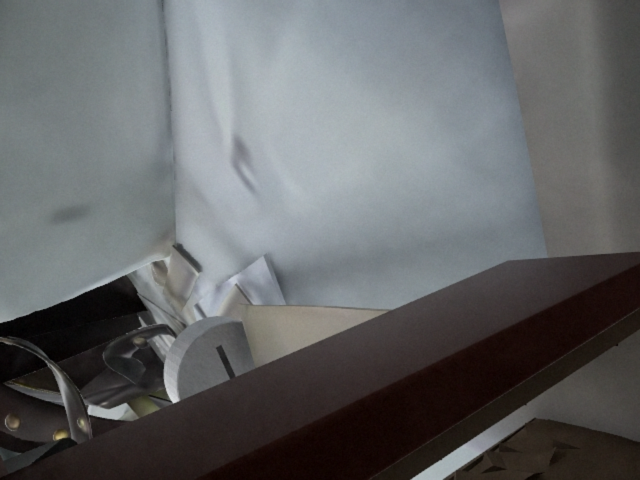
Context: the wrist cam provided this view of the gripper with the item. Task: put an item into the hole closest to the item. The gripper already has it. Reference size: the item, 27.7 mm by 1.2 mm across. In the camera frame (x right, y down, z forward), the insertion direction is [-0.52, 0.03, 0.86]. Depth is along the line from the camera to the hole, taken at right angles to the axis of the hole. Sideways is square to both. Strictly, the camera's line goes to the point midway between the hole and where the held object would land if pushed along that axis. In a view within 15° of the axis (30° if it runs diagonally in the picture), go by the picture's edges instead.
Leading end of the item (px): (247, 335)
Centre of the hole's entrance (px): (232, 376)
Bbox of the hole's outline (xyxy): [215, 344, 248, 408]
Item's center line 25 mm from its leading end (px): (264, 338)
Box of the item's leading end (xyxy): [236, 303, 258, 367]
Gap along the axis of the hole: 3.1 mm
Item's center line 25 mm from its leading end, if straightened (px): (273, 343)
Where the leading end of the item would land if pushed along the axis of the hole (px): (244, 334)

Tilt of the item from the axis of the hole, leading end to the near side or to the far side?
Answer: Far side

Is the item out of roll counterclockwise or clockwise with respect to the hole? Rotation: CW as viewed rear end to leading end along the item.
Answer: Clockwise

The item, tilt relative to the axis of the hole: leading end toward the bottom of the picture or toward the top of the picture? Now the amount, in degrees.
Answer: 1 degree down
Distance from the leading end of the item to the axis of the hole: 18.0 mm
